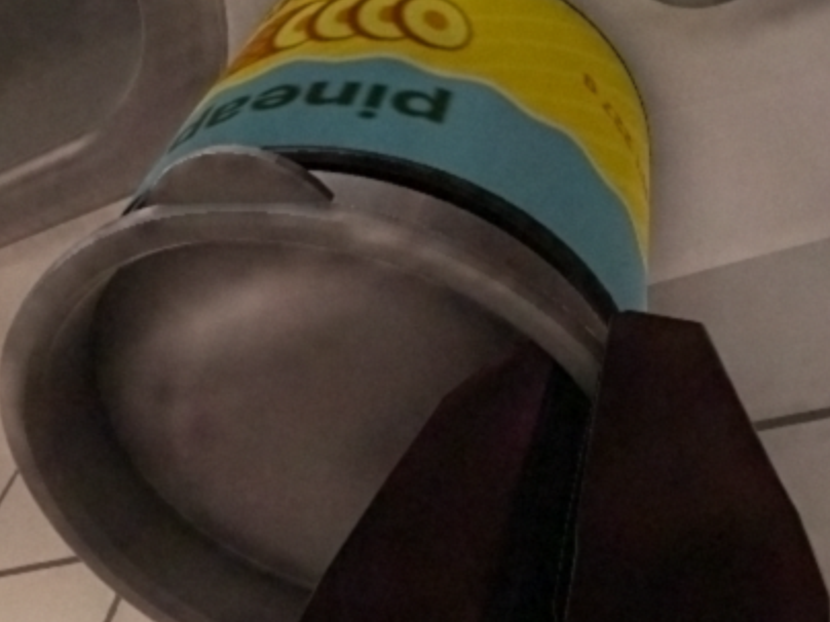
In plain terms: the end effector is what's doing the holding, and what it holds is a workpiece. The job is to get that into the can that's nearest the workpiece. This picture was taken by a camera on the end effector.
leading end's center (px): (346, 412)
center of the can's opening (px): (353, 384)
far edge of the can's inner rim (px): (304, 531)
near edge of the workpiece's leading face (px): (422, 187)
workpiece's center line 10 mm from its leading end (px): (320, 484)
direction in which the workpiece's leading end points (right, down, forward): [0.22, -0.54, 0.81]
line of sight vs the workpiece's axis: 47.0°
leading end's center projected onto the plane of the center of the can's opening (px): (364, 359)
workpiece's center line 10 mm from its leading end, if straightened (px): (321, 488)
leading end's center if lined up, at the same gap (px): (335, 437)
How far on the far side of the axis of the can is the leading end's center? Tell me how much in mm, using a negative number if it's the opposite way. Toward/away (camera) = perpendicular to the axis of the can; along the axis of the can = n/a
-4.5
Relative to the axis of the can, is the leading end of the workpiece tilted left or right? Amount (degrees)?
right, 1.2°
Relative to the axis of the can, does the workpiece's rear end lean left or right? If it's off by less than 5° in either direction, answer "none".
none
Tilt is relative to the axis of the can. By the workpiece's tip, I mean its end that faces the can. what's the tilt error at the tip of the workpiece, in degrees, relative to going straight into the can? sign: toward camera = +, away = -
-3.0°
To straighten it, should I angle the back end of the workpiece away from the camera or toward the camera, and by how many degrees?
Away from the camera, 3.0 degrees
